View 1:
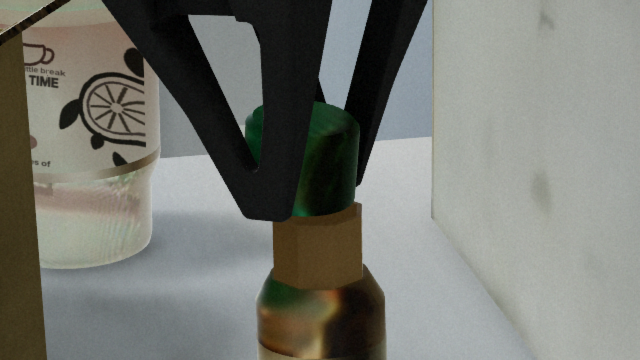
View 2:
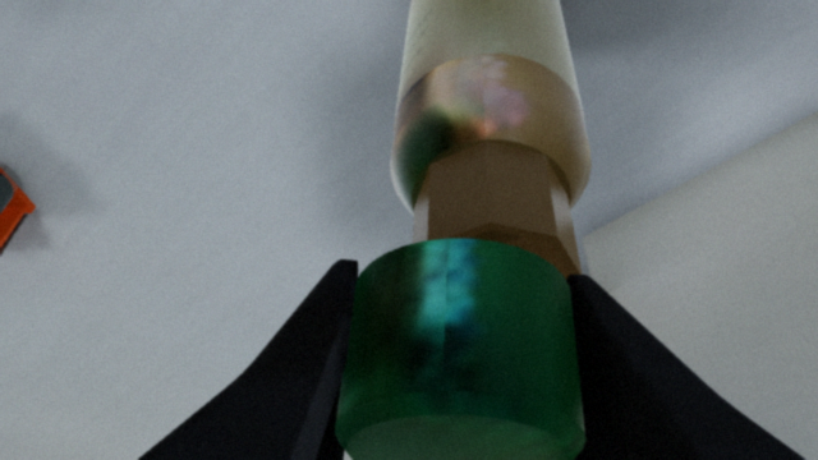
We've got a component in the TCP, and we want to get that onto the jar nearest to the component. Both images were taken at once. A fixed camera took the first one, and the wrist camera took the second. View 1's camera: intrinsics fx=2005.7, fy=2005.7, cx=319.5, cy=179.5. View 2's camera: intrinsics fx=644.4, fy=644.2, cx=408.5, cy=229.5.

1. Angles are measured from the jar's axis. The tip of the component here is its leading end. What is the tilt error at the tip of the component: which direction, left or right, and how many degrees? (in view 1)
Left, 6°

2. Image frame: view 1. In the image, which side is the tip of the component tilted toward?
Left

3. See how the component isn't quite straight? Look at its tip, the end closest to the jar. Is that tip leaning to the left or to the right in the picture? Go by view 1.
Left

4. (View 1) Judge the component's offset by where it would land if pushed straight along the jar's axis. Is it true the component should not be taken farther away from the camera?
No

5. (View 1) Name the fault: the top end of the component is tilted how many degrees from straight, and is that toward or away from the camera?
4 degrees toward the camera

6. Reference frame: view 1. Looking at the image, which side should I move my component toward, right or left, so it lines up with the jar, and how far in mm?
Right, 5 mm
